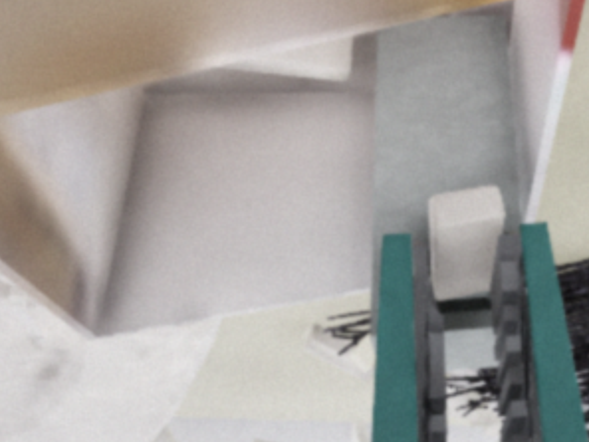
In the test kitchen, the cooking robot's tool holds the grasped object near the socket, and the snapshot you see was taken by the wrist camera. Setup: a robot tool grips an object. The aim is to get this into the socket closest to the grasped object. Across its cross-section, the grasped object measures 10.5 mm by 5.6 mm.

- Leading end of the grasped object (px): (462, 281)
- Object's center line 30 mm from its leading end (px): (467, 211)
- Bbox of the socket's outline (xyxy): [427, 270, 496, 314]
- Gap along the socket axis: 0.7 mm
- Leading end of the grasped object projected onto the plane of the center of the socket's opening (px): (462, 282)
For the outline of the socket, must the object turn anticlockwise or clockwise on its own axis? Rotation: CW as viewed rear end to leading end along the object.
Clockwise
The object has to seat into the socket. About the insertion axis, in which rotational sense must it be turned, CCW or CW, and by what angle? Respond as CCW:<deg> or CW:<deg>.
CW:9
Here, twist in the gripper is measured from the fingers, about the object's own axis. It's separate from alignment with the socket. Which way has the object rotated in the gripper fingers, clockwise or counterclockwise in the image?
Counterclockwise
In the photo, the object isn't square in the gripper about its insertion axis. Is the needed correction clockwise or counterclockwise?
Clockwise
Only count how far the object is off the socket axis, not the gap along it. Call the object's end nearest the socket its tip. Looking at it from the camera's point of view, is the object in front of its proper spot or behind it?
behind
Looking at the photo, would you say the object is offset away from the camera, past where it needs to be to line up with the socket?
Yes
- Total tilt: 1°
